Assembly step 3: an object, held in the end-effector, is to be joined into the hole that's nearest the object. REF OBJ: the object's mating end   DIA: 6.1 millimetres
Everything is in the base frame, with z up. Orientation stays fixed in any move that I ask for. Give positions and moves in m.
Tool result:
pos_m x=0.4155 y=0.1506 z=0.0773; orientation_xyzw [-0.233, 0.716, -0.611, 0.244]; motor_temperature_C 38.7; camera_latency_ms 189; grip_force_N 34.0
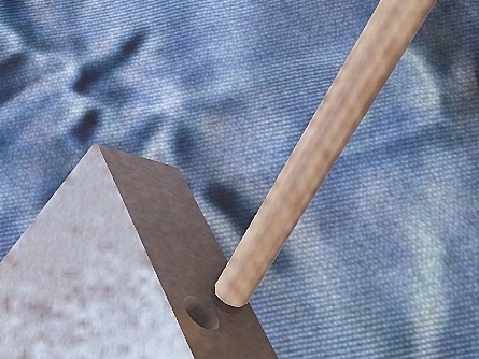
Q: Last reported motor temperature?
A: 38.7 C
